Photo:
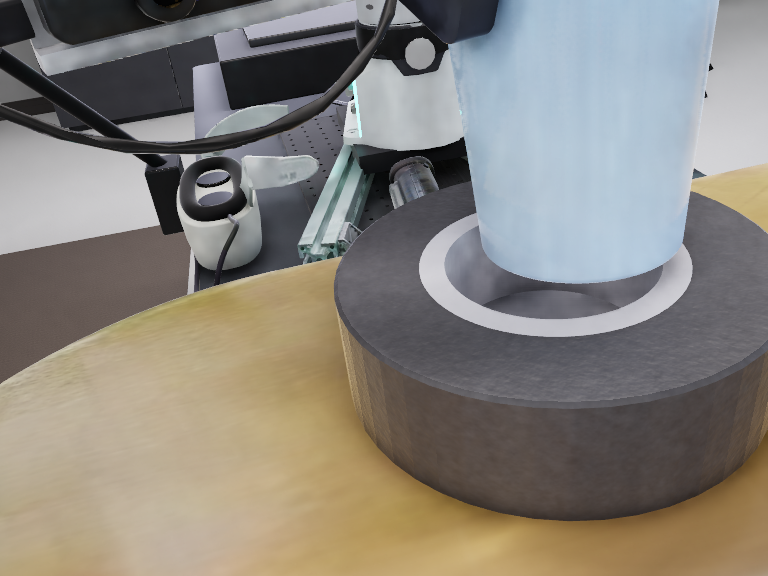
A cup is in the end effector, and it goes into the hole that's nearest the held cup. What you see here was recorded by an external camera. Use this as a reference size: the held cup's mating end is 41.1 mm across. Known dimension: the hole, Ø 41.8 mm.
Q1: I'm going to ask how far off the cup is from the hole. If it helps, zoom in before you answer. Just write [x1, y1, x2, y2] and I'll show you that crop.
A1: [318, 0, 768, 450]
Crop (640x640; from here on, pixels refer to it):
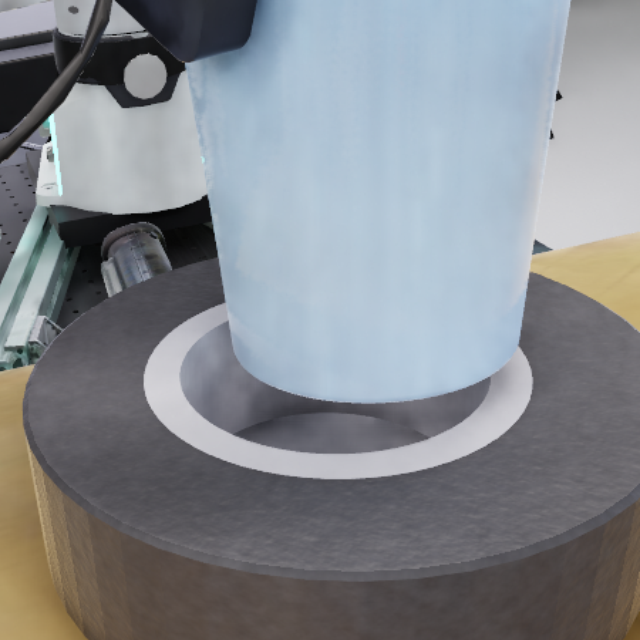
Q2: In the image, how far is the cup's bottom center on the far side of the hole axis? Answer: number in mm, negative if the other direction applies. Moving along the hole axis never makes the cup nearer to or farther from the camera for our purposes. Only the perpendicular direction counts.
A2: 3.7
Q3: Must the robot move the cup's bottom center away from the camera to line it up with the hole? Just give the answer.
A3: No
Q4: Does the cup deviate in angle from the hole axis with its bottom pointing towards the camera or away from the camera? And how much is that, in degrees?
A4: 4° towards
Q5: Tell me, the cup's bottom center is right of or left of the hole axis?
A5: Right
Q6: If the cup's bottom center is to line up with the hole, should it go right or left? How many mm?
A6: 5.5 mm left
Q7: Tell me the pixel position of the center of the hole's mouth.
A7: (330, 367)
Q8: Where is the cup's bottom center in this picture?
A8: (371, 342)
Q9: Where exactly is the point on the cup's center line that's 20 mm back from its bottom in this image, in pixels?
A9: (369, 203)
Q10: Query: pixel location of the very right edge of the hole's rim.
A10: (490, 368)
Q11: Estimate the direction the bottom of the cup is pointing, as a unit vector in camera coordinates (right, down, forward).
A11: [0.13, 0.88, 0.46]
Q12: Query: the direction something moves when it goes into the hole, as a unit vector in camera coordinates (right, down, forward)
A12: [0.11, 0.84, 0.53]
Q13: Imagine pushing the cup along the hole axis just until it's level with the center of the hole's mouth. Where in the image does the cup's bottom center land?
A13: (370, 354)
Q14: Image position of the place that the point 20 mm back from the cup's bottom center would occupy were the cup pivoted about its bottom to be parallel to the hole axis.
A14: (375, 206)
